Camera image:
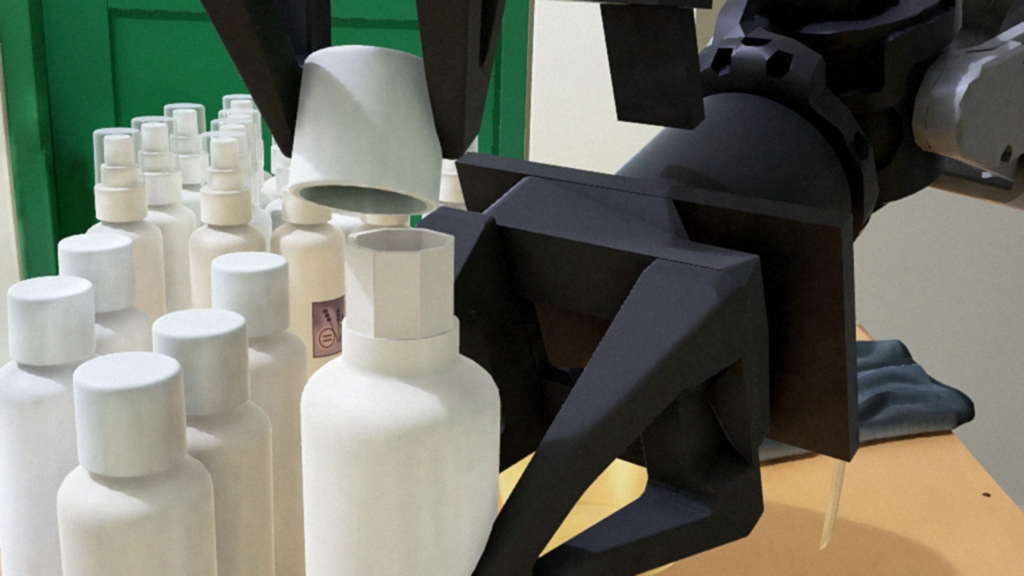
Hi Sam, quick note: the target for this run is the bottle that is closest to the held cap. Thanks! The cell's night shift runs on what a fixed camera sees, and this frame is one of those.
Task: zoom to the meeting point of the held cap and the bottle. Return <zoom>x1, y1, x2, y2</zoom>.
<zoom>170, 0, 510, 340</zoom>
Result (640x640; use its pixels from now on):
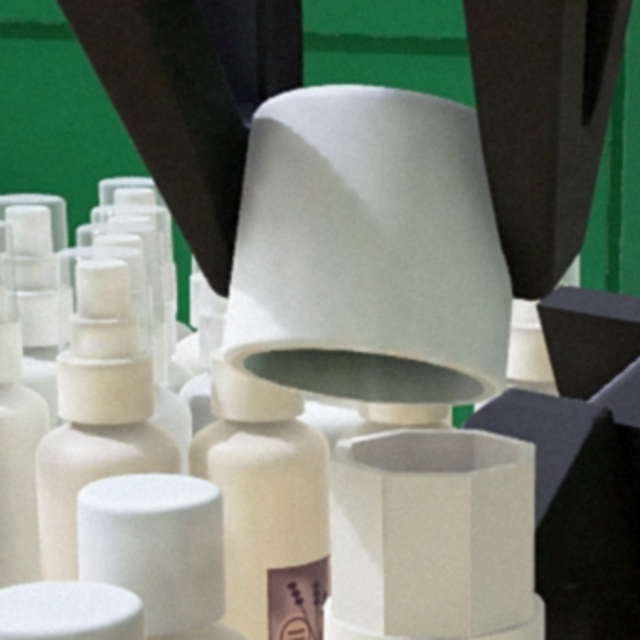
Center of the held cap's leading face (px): (364, 377)
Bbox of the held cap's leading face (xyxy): [222, 343, 505, 407]
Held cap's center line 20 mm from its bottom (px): (386, 160)
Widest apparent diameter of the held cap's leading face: 285 px
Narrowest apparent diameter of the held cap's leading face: 56 px
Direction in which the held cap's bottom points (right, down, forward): [-0.08, 0.99, -0.13]
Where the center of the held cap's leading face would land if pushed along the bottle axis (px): (365, 467)
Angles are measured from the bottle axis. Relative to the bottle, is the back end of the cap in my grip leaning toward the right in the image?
Yes
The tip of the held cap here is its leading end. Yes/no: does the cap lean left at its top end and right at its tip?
no
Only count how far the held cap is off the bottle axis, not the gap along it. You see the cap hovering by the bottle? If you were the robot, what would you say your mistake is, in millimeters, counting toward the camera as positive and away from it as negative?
+6 mm
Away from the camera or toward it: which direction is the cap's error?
Toward the camera.
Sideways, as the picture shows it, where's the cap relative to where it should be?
Too far left
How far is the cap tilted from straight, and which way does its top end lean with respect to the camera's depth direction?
23 degrees, top end away from the camera
